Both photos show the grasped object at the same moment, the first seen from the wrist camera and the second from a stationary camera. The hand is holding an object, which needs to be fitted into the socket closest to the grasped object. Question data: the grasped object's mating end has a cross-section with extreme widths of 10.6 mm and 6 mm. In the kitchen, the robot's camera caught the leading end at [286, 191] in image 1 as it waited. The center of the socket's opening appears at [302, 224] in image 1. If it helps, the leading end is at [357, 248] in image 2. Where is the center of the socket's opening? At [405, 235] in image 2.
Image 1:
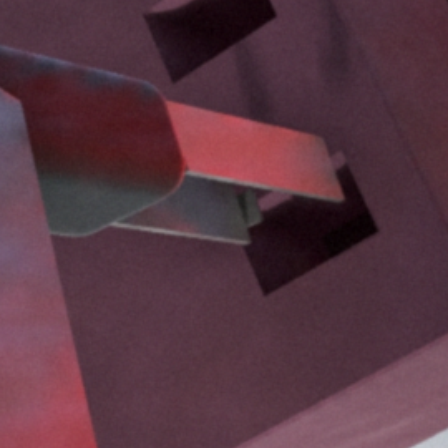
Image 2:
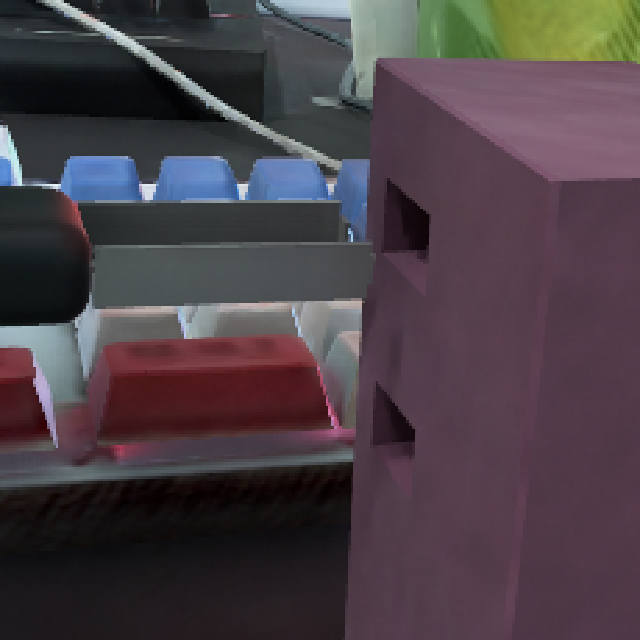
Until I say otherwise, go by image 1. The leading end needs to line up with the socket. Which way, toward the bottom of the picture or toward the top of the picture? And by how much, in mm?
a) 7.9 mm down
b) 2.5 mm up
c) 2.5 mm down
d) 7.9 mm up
c
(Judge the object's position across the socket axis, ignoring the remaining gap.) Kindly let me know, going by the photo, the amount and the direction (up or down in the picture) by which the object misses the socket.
Up, 2.5 mm
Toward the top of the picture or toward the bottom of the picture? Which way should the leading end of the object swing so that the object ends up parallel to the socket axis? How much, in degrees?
1.6° down
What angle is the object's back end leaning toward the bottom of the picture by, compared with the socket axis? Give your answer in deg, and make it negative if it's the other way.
1.6
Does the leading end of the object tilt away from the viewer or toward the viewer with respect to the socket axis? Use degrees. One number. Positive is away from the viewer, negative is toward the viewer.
0.8
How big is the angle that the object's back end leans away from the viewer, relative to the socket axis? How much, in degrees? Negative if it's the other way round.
-0.8
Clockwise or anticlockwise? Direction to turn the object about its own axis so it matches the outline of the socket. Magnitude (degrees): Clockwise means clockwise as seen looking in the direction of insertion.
6.0° anticlockwise
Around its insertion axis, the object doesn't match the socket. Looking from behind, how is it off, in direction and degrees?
Clockwise by 6.0°
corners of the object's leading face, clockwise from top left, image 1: [227, 183], [324, 137], [347, 200], [248, 244]
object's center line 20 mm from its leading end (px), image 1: [168, 170]
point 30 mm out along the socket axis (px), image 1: [120, 183]
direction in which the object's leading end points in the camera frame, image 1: [0.63, 0.20, 0.75]
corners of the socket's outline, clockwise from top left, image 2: [386, 177], [430, 215], [424, 296], [382, 253]
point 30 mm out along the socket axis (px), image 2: [96, 248]
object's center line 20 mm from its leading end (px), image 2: [156, 252]
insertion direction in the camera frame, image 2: [0.90, -0.09, 0.43]
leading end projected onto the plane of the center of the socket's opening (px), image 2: [398, 246]
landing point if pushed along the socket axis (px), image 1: [309, 197]
